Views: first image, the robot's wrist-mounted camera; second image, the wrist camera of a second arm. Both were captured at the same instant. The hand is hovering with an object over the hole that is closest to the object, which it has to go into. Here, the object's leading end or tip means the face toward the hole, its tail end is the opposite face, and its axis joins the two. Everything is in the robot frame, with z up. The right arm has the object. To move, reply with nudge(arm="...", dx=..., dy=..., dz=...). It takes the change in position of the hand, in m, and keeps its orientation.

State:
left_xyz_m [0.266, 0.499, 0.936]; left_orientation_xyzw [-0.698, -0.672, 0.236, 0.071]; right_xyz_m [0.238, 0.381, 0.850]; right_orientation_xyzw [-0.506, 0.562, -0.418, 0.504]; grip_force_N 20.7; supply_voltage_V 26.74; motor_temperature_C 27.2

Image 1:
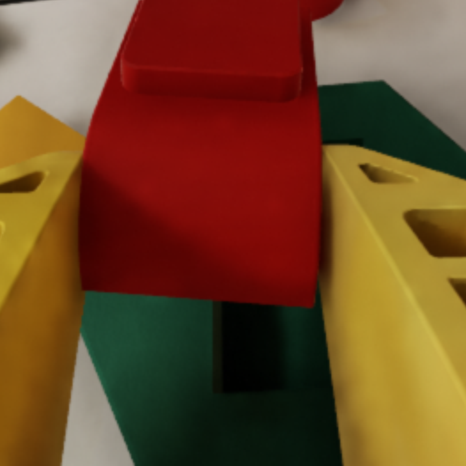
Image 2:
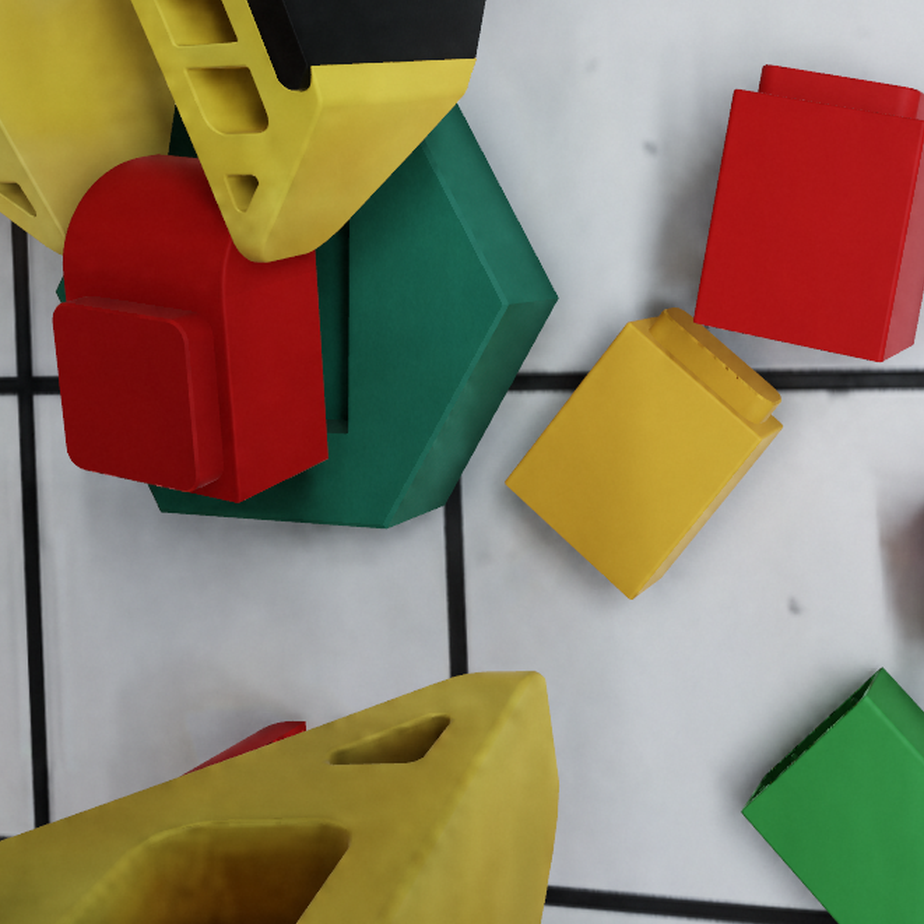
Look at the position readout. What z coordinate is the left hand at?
0.936 m
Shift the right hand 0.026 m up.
nudge(arm="right", dx=0.000, dy=0.000, dz=0.026)
